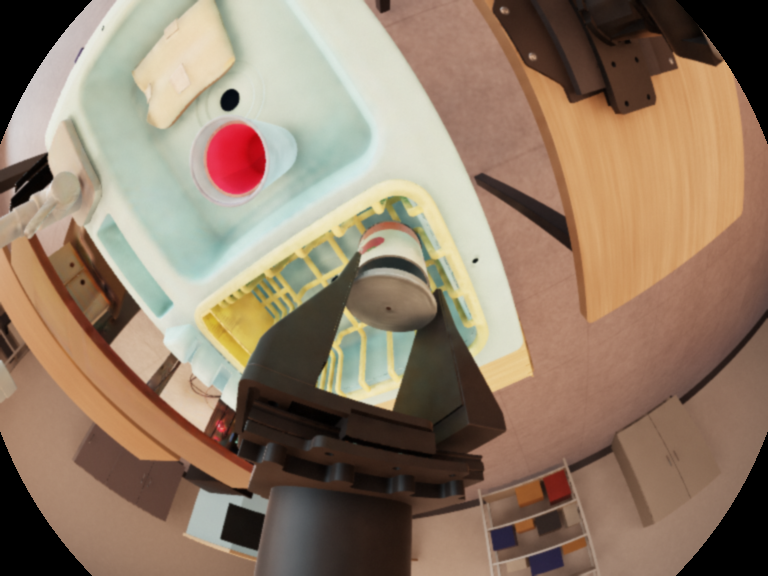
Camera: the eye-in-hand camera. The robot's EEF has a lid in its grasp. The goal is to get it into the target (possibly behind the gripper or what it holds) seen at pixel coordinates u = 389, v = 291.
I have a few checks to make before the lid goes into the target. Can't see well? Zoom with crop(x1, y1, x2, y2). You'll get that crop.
crop(300, 230, 450, 380)
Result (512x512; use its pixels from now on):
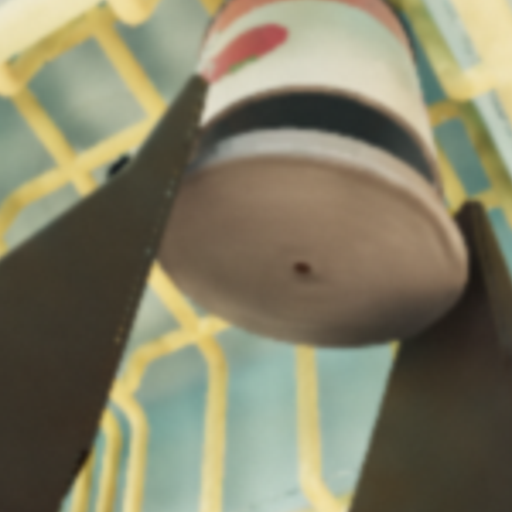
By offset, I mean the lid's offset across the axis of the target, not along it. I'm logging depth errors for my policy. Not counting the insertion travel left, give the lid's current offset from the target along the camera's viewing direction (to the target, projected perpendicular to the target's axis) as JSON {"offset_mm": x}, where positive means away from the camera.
{"offset_mm": -4.8}
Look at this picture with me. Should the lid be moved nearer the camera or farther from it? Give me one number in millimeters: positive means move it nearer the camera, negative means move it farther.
-4.8 mm
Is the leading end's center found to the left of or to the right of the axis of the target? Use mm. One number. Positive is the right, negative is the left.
0.8
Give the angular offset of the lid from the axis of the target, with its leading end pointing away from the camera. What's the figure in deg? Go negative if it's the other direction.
-19
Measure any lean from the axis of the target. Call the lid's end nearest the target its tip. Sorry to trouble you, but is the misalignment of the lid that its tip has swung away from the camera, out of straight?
No
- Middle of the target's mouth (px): (306,209)
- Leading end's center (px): (312,226)
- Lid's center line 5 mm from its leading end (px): (306,253)
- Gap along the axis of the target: 12.4 mm
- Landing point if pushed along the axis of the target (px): (311,183)
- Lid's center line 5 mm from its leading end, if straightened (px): (312,245)
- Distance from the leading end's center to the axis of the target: 4.9 mm
